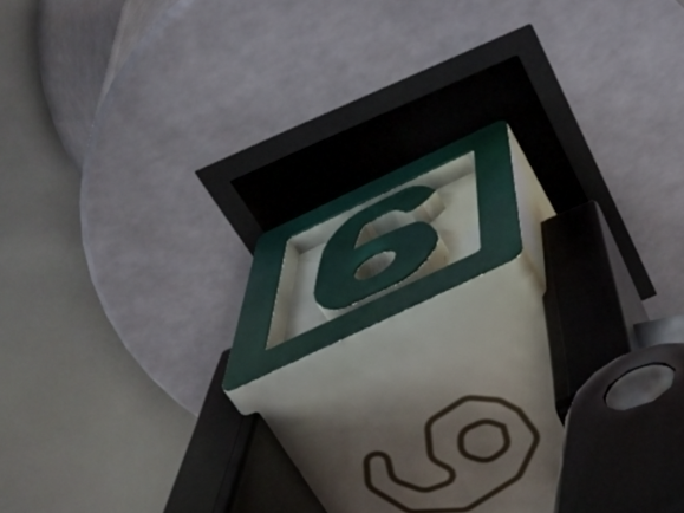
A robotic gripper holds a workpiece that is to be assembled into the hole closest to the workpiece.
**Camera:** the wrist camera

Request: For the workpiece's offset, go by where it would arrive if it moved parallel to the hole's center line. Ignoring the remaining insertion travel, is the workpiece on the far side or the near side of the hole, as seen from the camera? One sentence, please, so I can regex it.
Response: It is on the far side.
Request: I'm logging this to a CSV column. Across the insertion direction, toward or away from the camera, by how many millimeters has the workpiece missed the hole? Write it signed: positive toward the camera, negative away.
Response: -3.9
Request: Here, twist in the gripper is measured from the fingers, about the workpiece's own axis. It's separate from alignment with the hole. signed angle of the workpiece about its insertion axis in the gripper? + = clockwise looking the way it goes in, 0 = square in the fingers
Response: -2.3°
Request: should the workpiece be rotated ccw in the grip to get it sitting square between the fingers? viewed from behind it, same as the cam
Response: no
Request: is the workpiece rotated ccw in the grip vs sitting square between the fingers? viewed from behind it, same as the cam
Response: yes
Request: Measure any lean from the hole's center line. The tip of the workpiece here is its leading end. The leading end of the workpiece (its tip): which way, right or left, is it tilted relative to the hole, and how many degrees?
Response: Right, 2.9°
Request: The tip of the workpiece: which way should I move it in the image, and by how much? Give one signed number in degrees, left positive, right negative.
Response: 2.9°
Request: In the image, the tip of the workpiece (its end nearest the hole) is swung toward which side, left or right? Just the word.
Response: right
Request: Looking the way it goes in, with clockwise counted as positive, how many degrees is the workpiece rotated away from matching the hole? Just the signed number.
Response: -2.3
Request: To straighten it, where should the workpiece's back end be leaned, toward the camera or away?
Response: It should be leaned away from the camera.
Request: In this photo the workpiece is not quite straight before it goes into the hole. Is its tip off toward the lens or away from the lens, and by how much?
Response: Away from the lens, 7.0°
